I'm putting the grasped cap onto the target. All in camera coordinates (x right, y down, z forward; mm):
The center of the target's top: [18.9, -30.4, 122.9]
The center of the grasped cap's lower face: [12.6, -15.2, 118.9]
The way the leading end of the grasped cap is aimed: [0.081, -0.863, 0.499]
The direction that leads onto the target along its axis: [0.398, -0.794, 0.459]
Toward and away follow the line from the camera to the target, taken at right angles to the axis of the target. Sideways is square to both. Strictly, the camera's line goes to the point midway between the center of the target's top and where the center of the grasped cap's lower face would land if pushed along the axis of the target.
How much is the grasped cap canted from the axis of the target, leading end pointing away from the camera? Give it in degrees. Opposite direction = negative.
4
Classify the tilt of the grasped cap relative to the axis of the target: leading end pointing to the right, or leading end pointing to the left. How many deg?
left, 18°
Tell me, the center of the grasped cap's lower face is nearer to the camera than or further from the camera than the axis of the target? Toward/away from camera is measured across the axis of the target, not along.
further
